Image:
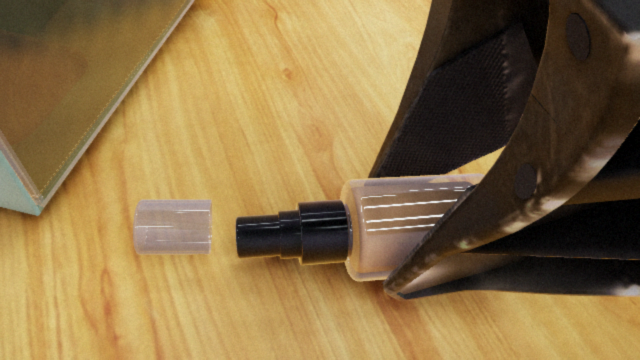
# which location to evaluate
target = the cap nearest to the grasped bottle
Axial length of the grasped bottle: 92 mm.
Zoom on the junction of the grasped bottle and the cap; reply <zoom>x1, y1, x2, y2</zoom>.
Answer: <zoom>170, 140, 380, 350</zoom>
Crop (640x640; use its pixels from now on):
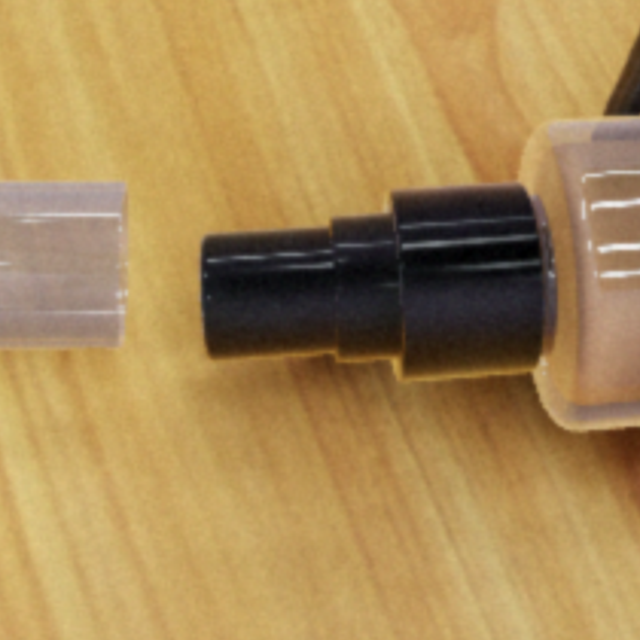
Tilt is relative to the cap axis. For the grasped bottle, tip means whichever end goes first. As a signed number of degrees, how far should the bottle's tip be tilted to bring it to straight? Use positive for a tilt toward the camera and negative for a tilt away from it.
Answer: +3°
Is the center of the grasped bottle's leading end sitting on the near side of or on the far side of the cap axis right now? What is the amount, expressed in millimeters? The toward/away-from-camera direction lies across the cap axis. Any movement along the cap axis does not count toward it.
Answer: Unclear from this view: probably between 23.0 mm to the near side and 4.0 mm to the far side. I'd look again from closer, or from another side.
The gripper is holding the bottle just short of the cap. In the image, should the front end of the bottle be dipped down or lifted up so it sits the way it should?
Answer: up
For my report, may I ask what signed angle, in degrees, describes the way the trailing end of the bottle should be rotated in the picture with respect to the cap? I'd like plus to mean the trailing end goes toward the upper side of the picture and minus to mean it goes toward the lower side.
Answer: -4°
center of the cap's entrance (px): (124, 264)
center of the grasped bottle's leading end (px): (203, 297)
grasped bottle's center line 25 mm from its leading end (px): (420, 282)
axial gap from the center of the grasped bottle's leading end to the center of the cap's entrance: 9.1 mm
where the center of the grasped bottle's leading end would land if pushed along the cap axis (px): (121, 298)
